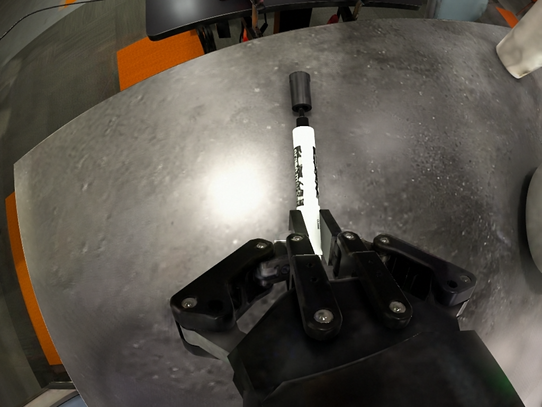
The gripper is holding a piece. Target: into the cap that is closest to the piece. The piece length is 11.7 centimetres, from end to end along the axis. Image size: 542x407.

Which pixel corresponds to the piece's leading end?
(301, 108)
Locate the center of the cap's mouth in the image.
(301, 108)
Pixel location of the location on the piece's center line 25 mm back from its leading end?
(303, 136)
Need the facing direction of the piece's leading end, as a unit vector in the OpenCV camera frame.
[-0.02, -0.98, 0.21]
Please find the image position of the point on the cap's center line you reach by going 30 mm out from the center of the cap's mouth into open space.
(304, 142)
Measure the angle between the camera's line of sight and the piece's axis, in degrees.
57
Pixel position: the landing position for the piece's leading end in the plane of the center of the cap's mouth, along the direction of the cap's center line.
(301, 105)
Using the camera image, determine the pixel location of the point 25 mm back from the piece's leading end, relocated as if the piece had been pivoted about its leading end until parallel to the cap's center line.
(303, 137)
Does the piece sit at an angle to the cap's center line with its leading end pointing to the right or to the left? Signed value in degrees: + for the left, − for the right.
1
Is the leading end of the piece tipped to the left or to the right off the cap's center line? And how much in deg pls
1° left
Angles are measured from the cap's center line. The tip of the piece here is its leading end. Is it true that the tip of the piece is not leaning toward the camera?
Yes
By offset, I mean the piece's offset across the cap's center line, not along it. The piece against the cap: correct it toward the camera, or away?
away
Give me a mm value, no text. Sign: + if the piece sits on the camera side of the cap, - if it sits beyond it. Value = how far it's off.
5
